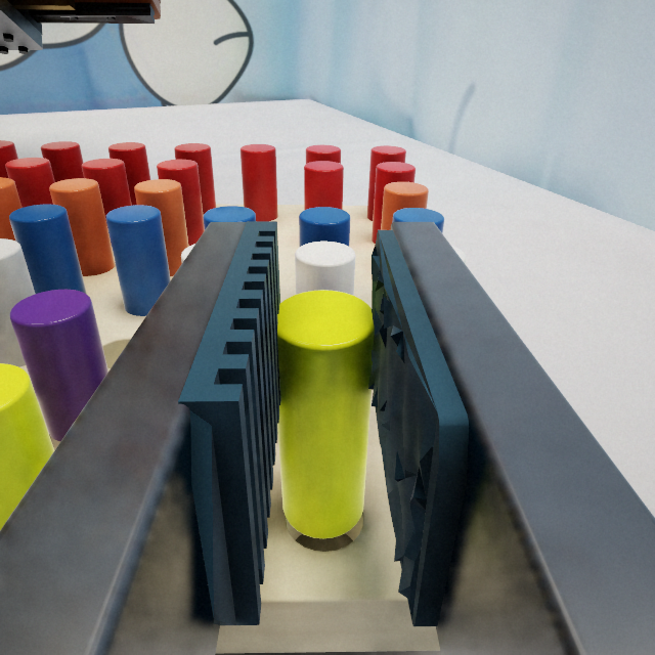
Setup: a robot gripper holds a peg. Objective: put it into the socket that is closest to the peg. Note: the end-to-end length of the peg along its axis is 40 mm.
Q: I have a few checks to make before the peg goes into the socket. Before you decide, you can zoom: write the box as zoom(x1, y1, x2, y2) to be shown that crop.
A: zoom(110, 240, 480, 610)
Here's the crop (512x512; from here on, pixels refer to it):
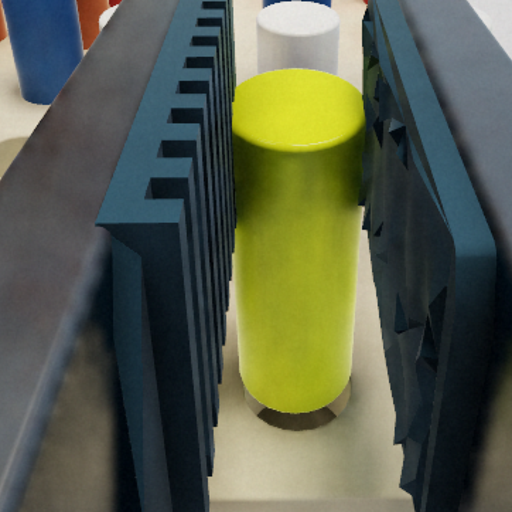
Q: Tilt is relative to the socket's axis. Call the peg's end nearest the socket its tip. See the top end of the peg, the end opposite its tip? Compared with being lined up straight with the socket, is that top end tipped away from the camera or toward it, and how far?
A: Toward the camera, 3 degrees.
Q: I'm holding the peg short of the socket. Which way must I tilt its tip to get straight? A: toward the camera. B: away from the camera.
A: A
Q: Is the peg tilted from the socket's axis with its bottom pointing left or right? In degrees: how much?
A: Right, 1 deg
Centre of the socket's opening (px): [297, 382]
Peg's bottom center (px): [295, 365]
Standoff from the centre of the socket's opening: 0.0027 m
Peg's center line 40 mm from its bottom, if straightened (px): [300, 94]
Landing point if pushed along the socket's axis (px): [295, 379]
